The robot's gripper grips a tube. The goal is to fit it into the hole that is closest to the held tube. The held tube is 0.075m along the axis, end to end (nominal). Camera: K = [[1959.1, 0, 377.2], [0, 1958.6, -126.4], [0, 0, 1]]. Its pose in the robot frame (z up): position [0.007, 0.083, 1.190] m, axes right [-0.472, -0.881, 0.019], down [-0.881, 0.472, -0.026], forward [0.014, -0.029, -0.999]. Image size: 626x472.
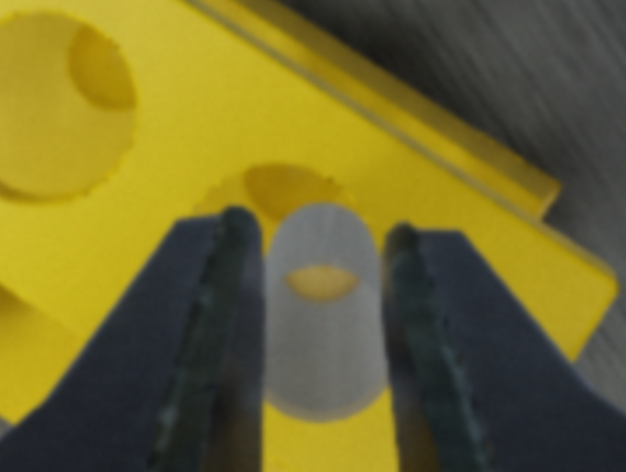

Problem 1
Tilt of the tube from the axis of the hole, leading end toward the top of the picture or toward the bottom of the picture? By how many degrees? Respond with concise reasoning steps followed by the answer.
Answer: Leading end at (323, 251)
50 mm back along its center line: (321, 301)
If it were straight, that would be at (318, 349)
The difference has a component of 47.8 px toward the top of the picture
At about 11.77 px/mm, that's 47.8 / 11.77 = 4.1 mm
Its tail end leans asin(4.1 / 50) = 5° that way, so its leading end points toward the bottom of the picture
So: Down, 5°

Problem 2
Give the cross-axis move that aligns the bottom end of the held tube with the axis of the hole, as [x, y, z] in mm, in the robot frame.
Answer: [0.9, 5.5, 0.0]

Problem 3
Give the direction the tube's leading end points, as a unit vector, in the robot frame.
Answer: [-0.07, 0.04, -1.00]

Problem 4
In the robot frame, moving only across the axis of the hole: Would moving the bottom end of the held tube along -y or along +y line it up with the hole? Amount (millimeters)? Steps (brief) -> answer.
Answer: Move right ≈ -5.3 mm, along [-0.47, -0.88, 0.00]
Move toward the bottom of the picture ≈ 1.8 mm, along [-0.88, 0.47, 0.00]
y: -5.3 × -0.88 + 1.8 × 0.47 = 5.5 mm
So: +y, 5.5 mm

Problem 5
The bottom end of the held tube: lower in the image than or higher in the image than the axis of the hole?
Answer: Higher

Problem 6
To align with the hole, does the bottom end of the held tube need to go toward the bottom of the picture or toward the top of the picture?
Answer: Down

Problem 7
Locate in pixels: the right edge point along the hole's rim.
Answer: (373, 261)

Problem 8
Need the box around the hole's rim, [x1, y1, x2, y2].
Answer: [180, 165, 372, 357]

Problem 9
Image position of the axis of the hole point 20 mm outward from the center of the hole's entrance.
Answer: (270, 294)

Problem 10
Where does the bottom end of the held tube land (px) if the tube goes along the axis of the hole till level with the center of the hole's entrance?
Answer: (323, 244)
